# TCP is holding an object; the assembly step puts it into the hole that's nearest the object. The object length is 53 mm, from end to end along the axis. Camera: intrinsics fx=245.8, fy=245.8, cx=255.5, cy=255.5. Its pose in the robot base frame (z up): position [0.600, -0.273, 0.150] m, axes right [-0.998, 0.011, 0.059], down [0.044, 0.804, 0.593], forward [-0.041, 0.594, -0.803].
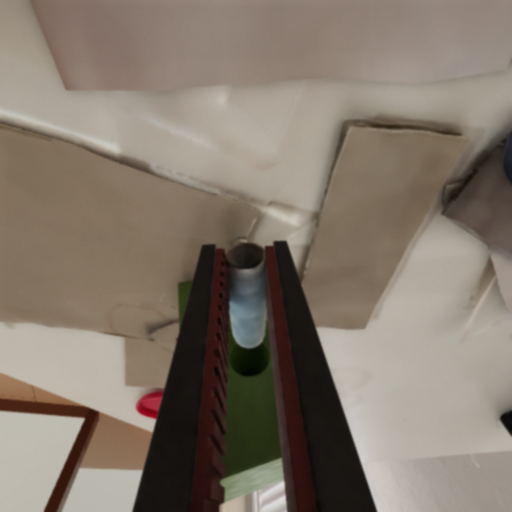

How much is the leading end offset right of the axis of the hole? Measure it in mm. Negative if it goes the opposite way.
0
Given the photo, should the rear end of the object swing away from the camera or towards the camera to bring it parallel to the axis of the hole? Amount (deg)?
Away, 6 degrees
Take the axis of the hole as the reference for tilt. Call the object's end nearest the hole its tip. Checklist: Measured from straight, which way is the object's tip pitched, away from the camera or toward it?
The tip is pitched 6° away from the camera.
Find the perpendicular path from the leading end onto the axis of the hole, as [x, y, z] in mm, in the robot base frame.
[0.3, 0.0, -1.7]
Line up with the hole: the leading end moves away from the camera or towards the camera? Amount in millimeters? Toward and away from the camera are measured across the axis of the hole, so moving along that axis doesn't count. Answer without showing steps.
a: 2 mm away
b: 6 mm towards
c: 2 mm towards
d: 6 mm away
a
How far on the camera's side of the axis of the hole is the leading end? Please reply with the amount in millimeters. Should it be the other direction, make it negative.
2
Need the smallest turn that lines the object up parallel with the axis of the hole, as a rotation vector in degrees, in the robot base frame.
[6, 0, 0]
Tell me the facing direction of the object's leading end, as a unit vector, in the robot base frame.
[0.00, 0.99, -0.11]
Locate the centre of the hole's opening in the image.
(249, 357)
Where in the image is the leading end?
(249, 335)
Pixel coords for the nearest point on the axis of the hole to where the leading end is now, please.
(248, 332)
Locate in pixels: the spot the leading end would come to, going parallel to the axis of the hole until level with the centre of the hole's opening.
(250, 360)
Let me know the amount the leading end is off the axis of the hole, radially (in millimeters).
2 mm
